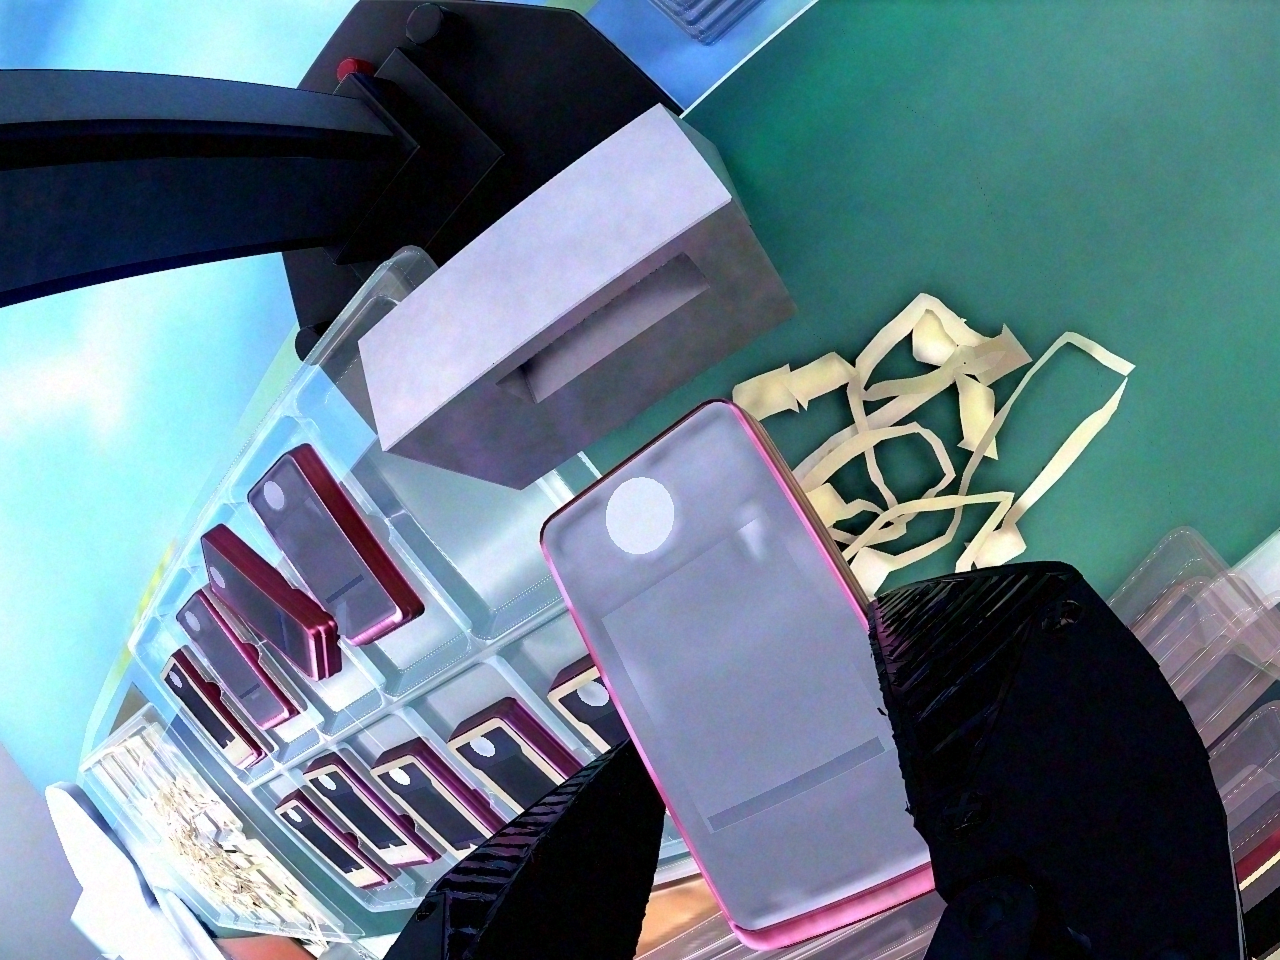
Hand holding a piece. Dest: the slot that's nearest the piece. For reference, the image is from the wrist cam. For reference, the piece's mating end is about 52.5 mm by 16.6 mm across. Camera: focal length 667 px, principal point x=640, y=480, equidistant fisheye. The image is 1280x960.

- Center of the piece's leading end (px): x=639, y=466
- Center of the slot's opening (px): x=602, y=333
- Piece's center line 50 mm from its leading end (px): x=752, y=675
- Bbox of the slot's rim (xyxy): [493, 250, 712, 404]
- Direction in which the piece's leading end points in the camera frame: [-0.44, -0.82, 0.37]
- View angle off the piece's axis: 67°
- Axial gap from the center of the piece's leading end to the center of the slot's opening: 32.2 mm
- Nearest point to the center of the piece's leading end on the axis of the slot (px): x=658, y=449
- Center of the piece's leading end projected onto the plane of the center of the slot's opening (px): x=586, y=351

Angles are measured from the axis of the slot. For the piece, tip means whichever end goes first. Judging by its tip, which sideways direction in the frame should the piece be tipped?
Right

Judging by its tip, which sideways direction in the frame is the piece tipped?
Left

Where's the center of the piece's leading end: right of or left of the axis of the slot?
Left

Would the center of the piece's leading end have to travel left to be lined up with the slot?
No

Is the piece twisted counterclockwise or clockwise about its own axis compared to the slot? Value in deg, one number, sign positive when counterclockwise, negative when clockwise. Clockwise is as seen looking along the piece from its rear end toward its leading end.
2

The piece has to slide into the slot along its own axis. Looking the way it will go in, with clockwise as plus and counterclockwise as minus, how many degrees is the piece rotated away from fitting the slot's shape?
-2°

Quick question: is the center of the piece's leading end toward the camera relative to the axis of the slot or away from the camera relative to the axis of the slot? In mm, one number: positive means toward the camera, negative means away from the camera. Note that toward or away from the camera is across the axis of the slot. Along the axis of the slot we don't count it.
-4.0

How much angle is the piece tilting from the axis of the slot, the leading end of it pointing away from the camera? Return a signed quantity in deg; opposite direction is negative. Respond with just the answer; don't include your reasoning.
0
